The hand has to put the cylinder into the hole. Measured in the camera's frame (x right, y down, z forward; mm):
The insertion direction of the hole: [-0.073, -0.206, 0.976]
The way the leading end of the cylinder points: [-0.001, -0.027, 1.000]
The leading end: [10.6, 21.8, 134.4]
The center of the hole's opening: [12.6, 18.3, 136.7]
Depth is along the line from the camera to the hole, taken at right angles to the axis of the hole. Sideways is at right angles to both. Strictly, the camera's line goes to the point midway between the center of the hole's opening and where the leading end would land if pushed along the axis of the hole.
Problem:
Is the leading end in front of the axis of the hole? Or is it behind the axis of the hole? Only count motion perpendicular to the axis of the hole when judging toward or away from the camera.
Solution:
Behind
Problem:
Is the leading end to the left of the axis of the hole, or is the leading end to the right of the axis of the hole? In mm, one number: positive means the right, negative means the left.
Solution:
-3.3
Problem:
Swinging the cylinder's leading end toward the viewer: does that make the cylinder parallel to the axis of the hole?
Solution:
Yes
